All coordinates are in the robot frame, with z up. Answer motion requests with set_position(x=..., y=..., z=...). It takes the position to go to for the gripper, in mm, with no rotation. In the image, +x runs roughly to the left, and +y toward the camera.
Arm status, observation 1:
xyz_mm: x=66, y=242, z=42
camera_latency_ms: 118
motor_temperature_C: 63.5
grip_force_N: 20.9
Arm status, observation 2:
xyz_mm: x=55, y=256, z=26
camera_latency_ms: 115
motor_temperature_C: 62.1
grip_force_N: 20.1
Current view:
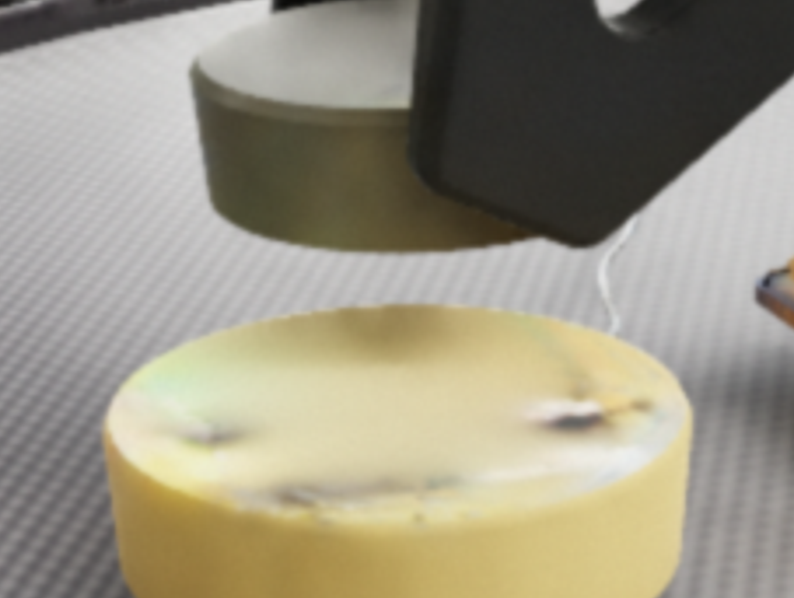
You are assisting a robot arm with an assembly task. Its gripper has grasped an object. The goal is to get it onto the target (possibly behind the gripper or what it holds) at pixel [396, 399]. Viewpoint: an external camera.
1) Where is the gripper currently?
x=55, y=256, z=26

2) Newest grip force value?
20.1 N

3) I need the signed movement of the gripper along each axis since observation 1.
x=-11, y=14, z=-16

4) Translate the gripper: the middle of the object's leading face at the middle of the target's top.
set_position(x=57, y=277, z=17)
